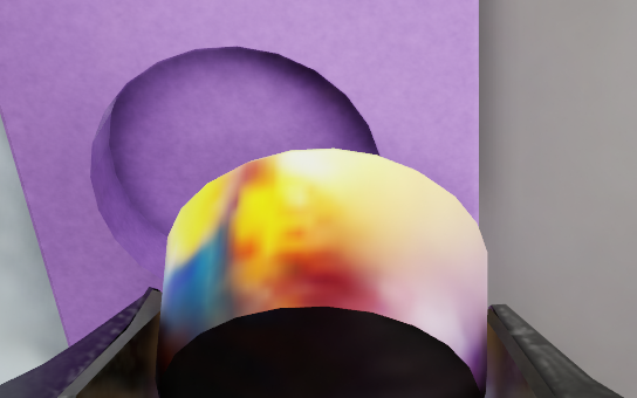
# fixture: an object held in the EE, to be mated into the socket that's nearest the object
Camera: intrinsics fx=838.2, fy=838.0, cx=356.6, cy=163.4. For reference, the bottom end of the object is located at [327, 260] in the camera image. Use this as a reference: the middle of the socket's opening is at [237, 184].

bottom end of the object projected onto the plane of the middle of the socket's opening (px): [330, 196]
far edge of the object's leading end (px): [307, 351]
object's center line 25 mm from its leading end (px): [321, 380]
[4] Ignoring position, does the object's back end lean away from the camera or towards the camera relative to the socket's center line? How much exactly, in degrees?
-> away, 13°
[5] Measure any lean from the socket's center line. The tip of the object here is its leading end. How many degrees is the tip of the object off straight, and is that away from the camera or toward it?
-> 13°, toward the camera
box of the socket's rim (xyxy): [90, 46, 383, 302]
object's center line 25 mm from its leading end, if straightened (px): [323, 354]
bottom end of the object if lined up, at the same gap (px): [221, 247]
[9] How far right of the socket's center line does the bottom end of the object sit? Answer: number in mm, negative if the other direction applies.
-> 19
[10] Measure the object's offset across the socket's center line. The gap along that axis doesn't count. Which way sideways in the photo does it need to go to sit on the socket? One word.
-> left
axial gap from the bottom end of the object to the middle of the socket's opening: 23 mm
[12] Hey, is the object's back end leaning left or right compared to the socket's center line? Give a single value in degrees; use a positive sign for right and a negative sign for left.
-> 1
